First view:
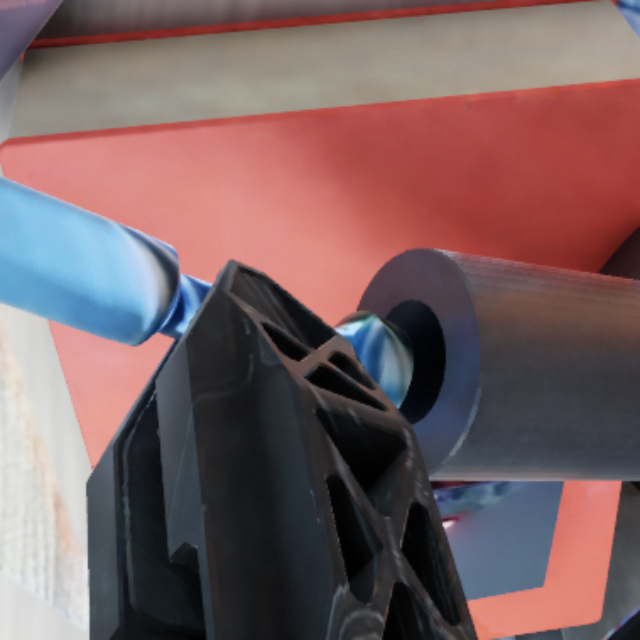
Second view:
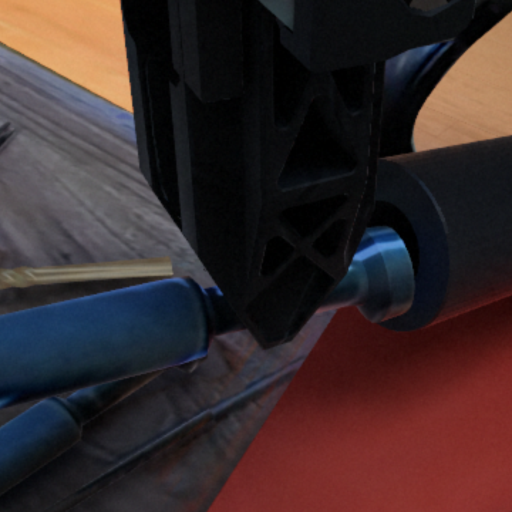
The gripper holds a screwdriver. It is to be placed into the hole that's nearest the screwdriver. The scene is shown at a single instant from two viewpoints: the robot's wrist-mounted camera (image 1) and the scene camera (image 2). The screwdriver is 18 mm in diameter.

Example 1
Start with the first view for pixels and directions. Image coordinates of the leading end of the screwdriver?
[374, 378]
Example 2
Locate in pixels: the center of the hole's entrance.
[407, 362]
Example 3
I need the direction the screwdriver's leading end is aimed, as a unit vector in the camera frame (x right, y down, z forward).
[0.74, 0.33, 0.58]
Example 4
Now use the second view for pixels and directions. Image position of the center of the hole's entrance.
[385, 247]
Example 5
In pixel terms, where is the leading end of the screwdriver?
[391, 269]
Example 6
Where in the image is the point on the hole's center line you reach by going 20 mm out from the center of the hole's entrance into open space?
[304, 269]
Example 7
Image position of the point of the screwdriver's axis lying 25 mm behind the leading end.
[268, 298]
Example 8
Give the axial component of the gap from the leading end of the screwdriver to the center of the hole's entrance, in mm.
2.5 mm
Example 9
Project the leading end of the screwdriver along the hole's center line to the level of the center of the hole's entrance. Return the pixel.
[400, 267]
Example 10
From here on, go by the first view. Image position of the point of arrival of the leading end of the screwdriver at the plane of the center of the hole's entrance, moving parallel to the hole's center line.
[388, 379]
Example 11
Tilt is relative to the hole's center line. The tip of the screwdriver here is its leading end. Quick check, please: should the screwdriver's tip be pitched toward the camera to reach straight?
Yes
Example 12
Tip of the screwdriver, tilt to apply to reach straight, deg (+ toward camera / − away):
3°
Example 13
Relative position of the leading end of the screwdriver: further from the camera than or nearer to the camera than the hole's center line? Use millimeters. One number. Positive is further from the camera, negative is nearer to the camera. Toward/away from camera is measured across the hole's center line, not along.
4.5
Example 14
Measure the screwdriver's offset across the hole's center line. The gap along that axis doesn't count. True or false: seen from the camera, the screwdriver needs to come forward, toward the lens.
True
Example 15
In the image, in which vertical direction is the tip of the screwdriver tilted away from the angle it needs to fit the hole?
Down
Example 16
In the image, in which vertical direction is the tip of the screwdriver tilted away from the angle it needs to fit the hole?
Down
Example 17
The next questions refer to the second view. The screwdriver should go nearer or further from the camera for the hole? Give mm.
Further, 2.8 mm.
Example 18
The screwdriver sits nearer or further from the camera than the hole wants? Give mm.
Nearer, 2.8 mm.
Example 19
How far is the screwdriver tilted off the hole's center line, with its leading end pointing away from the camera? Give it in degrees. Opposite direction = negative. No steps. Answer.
-14
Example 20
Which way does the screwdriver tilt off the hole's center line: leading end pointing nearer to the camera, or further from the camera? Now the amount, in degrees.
nearer, 14 deg
